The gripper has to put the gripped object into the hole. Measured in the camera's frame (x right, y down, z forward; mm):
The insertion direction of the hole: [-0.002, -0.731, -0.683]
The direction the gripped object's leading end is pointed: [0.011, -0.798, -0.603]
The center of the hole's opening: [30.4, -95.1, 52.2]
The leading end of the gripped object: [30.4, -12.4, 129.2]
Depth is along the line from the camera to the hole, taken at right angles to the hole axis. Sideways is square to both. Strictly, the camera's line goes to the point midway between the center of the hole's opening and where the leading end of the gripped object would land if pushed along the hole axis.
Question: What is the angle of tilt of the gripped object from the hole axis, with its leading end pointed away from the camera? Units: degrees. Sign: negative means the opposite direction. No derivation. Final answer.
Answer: 6.0
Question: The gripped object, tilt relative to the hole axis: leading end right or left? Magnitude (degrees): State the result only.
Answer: 1.0 degrees left
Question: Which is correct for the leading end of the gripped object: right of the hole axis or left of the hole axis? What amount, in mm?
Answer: 0.2 mm left
